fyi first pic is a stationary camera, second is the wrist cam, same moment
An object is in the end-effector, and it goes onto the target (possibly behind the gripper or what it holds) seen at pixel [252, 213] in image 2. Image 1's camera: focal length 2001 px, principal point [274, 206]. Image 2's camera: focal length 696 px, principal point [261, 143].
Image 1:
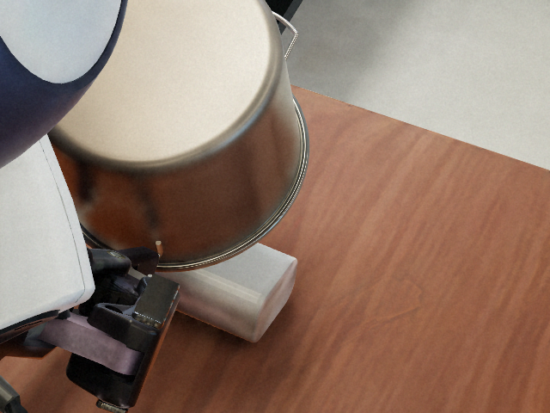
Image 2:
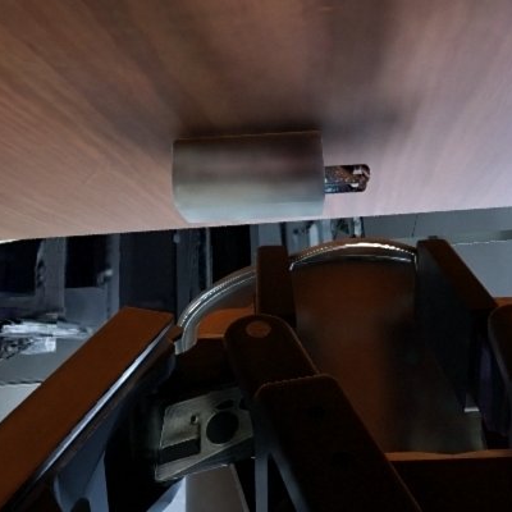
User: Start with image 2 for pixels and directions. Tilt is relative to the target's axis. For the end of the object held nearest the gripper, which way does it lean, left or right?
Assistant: right

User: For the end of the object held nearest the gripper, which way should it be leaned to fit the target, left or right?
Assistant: left

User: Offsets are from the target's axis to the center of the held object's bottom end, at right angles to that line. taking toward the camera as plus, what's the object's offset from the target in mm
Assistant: +1.0 mm

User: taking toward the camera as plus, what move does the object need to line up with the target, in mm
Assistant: -1.0 mm

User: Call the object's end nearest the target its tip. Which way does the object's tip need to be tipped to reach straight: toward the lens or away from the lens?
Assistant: Toward the lens, by 24°.

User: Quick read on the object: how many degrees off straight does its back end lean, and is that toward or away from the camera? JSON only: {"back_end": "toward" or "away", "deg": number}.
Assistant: {"back_end": "toward", "deg": 24}

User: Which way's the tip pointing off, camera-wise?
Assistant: Away from the camera.

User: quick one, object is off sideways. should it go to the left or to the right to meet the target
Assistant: to the left

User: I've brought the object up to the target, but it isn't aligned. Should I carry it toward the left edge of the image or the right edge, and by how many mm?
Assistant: The left edge, 22.8 mm
